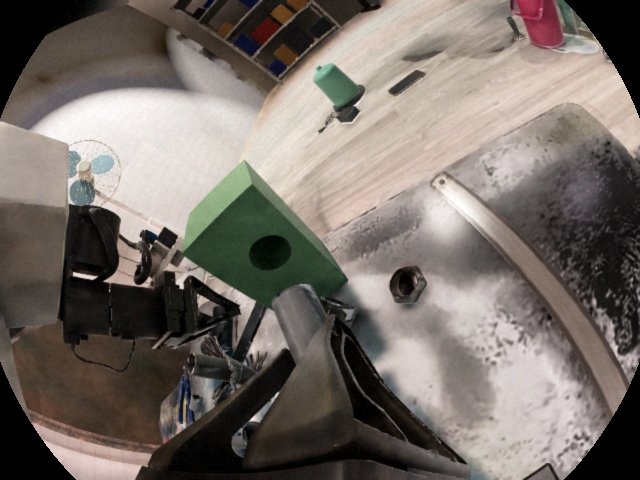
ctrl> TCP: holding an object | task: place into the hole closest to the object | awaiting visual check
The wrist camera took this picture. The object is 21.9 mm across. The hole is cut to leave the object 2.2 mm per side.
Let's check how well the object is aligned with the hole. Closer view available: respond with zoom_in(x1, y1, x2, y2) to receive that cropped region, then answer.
zoom_in(210, 200, 380, 370)
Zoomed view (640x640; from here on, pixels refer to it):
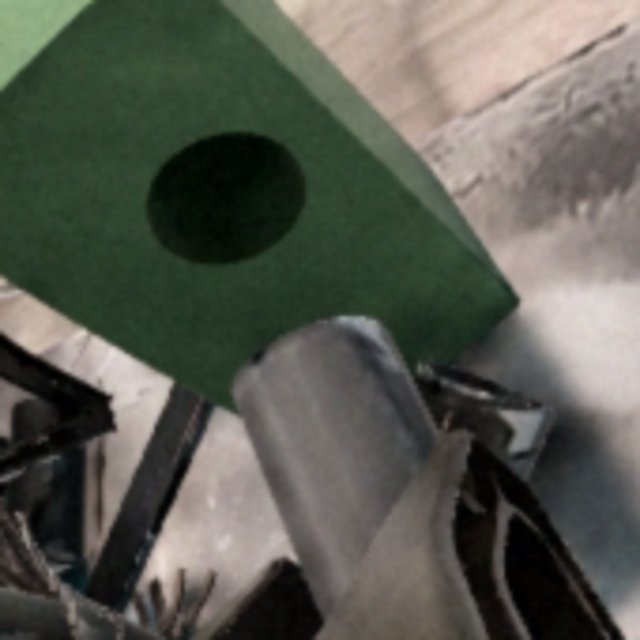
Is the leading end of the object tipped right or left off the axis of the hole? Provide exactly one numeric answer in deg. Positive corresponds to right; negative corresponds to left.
-1
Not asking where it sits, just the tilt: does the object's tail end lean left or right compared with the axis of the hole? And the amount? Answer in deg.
1° right
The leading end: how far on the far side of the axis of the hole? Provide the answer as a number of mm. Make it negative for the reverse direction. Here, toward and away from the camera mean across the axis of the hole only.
0.7
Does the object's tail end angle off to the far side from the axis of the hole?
yes
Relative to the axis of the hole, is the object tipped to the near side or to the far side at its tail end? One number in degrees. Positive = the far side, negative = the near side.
13
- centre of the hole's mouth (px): (227, 202)
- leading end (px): (309, 360)
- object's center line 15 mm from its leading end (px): (352, 459)
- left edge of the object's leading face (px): (231, 391)
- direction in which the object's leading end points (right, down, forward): [-0.41, -0.70, 0.58]
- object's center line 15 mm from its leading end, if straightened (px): (345, 448)
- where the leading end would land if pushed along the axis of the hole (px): (246, 198)
